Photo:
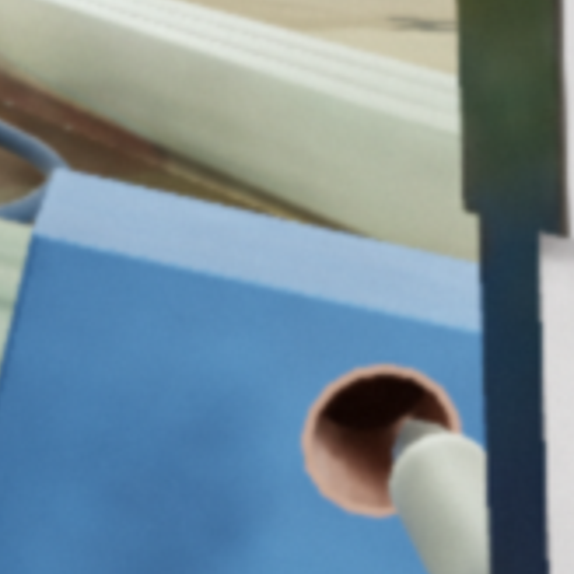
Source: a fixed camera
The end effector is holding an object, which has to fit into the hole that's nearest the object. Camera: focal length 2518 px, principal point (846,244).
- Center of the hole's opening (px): (382,440)
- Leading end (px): (408,425)
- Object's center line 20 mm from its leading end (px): (448,493)
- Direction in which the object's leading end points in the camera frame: [-0.34, -0.26, 0.90]
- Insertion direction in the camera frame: [-0.24, -0.19, 0.95]
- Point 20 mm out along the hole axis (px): (394,493)
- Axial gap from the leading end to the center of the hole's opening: 19.6 mm
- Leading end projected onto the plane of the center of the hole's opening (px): (395,378)
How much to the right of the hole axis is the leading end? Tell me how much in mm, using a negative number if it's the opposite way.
3.0
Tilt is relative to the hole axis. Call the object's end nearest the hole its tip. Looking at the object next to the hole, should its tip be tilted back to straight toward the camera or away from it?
Its tip should be tilted back away from the camera.
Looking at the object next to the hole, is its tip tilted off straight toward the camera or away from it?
Its tip is tilted off toward the camera.
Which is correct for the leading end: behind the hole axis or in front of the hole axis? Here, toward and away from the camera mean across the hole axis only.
In front
